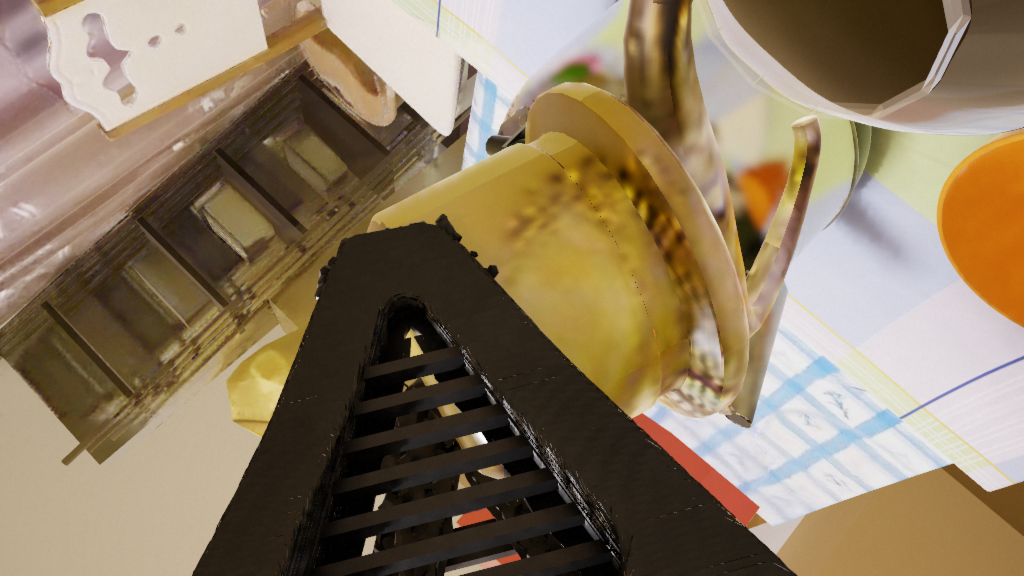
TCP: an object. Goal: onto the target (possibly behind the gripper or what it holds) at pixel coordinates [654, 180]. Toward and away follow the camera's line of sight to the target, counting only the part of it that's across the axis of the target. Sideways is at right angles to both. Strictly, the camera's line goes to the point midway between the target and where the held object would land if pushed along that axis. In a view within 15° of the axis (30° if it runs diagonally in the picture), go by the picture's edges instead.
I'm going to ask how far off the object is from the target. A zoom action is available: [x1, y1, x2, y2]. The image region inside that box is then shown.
[330, 0, 830, 500]
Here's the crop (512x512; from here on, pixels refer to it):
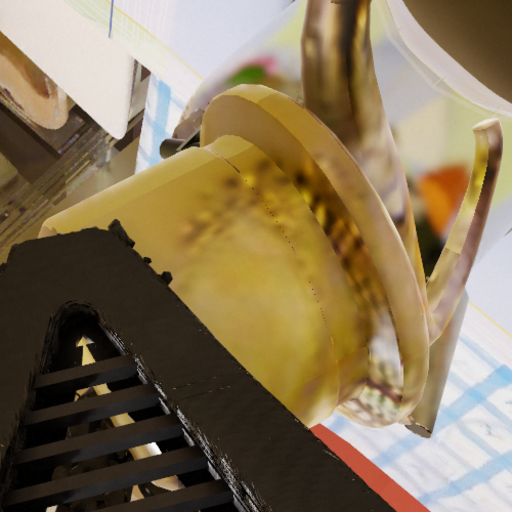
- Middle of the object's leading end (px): [318, 251]
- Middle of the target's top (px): [331, 184]
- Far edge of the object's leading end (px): [277, 294]
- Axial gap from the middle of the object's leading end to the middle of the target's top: 11.2 mm
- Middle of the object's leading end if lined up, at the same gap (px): [292, 223]
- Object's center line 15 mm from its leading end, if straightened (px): [263, 307]
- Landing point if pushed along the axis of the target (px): [356, 212]
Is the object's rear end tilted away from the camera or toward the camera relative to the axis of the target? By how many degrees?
6 degrees away
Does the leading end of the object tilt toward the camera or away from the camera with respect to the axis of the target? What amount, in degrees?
6 degrees toward
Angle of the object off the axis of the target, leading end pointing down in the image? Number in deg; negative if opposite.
17
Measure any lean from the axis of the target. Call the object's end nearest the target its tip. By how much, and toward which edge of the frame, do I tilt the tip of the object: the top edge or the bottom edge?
17° toward the top edge
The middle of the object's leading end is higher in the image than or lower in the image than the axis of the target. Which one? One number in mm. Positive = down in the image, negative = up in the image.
6.8
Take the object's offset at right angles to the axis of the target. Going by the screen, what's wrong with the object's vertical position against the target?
It's low
